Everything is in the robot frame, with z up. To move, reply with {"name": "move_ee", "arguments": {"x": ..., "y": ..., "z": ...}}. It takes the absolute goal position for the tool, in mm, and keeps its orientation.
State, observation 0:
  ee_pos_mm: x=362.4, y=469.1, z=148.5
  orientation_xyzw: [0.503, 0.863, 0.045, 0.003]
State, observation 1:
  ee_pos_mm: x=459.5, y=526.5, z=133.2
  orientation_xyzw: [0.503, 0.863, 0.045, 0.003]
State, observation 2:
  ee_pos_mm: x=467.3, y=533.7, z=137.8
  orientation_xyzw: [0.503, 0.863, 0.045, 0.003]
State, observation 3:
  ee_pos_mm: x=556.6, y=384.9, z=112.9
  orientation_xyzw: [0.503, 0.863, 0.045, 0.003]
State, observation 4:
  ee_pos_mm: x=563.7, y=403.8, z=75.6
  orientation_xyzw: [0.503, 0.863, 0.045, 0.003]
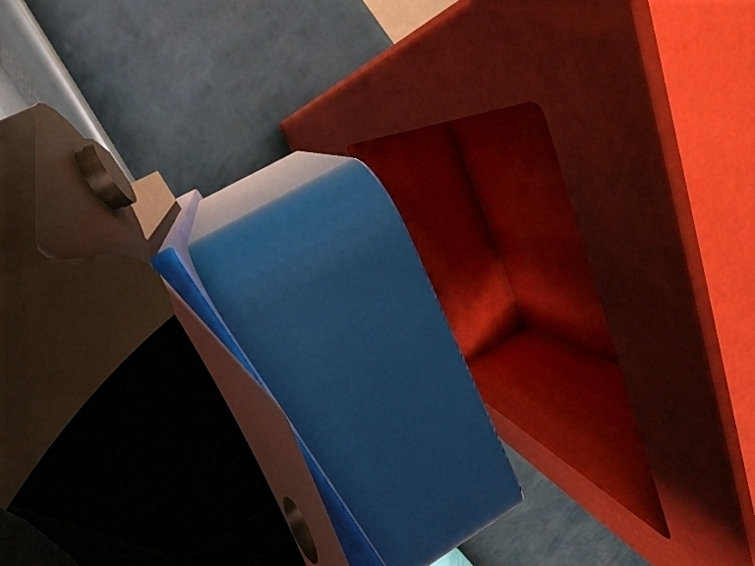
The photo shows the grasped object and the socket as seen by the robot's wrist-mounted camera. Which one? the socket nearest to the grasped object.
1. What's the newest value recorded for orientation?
[0.503, 0.863, 0.045, 0.003]
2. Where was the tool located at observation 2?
x=467.3, y=533.7, z=137.8
